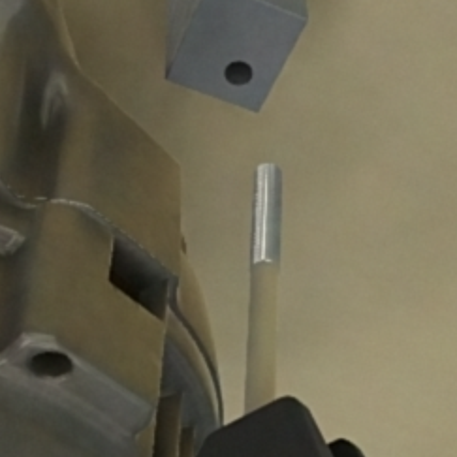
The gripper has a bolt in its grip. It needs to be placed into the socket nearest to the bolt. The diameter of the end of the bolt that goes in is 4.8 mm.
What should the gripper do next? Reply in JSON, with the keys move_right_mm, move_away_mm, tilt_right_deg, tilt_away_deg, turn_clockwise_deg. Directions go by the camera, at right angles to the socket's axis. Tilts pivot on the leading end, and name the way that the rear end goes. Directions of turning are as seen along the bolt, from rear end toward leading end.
{"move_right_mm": -4.2, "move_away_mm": -0.9, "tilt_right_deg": 4, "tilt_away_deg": 0, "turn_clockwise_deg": 0}
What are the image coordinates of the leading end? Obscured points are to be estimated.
(268, 171)
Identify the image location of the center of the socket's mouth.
(238, 73)
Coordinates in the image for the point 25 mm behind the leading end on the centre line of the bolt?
(264, 274)
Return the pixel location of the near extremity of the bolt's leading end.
(267, 160)
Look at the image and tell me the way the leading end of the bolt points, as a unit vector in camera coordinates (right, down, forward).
[0.00, -0.72, 0.69]
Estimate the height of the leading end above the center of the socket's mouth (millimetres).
29
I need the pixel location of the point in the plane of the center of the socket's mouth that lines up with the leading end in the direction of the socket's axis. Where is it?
(260, 76)
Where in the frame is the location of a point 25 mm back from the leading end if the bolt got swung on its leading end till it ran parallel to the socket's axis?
(276, 274)
